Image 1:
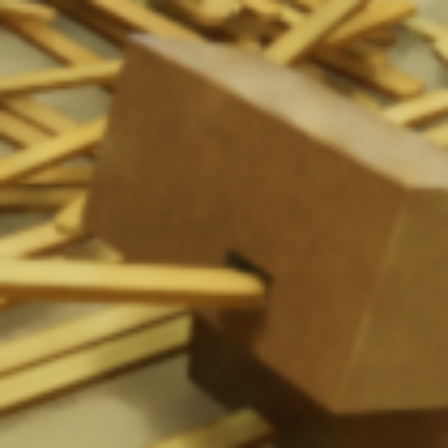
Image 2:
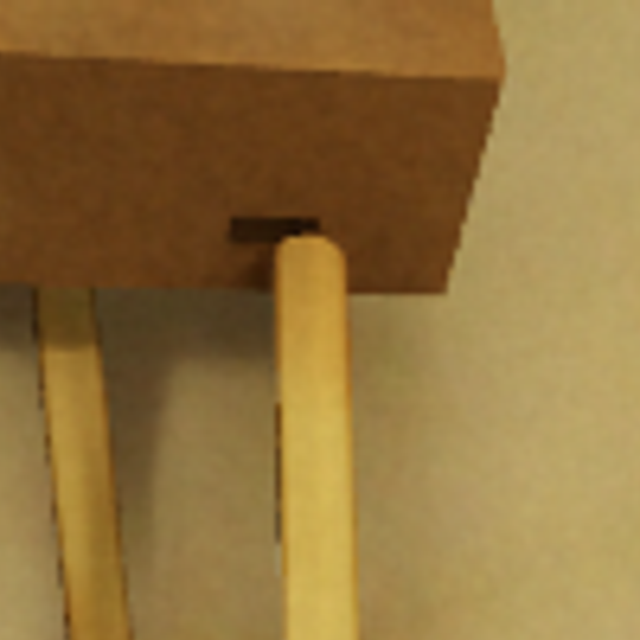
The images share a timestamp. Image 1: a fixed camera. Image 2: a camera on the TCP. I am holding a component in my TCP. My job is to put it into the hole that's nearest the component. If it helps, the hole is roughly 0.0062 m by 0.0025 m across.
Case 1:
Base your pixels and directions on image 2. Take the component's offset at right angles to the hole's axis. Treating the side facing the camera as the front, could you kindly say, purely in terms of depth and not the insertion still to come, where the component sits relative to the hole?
Behind it
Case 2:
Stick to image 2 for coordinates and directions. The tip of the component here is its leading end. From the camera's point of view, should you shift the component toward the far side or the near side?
The near side
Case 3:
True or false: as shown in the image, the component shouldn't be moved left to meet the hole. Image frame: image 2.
False
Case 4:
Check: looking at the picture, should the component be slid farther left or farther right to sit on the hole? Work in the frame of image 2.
Farther left
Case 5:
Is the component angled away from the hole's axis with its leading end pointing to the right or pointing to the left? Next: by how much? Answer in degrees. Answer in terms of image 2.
6 deg right
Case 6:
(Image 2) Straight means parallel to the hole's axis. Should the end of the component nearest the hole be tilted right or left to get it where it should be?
left
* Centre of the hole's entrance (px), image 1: (246, 276)
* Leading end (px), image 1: (257, 289)
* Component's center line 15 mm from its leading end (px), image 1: (101, 282)
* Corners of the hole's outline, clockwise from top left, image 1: (228, 247), (274, 277), (265, 305), (220, 274)
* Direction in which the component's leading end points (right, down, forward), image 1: [0.87, 0.04, 0.49]
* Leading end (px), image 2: (308, 242)
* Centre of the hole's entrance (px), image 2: (272, 231)
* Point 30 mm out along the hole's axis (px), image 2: (333, 598)
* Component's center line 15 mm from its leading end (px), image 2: (314, 421)
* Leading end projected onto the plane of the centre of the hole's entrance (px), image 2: (307, 234)
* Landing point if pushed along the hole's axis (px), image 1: (264, 289)
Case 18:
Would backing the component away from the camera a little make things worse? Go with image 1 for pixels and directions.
No
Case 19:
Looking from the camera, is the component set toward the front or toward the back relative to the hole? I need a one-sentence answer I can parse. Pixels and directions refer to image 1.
It is set toward the front.
